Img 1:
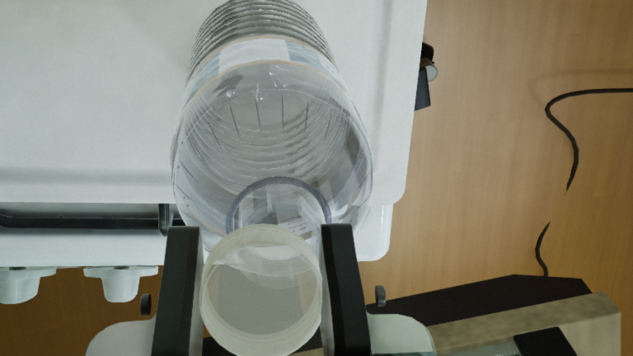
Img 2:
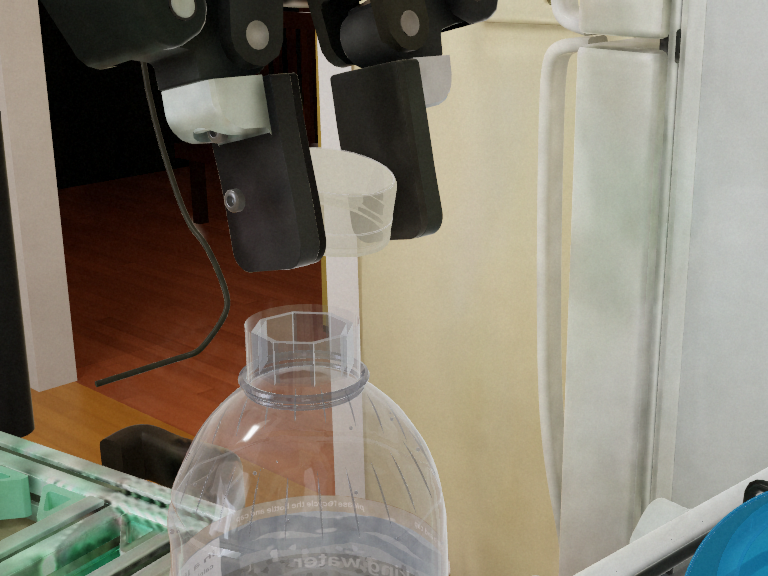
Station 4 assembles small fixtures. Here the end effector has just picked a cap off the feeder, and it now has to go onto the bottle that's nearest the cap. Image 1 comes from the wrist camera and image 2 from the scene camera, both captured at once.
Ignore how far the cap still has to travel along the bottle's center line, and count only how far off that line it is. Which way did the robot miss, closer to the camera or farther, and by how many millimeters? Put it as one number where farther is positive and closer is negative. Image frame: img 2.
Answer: +1.9 mm
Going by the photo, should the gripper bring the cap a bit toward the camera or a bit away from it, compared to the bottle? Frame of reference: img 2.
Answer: A bit toward the camera, 1.9 mm.
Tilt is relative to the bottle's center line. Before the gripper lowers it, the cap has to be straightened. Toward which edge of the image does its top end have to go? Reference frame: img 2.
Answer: Left
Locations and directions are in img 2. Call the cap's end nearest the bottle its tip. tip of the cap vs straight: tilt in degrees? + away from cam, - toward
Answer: +10°
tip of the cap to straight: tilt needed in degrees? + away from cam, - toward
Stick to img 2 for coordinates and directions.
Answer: -10°
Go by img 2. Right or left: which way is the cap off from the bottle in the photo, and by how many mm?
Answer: Right, 5.6 mm
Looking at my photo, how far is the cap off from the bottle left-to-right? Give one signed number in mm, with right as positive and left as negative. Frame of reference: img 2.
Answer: +5.6 mm
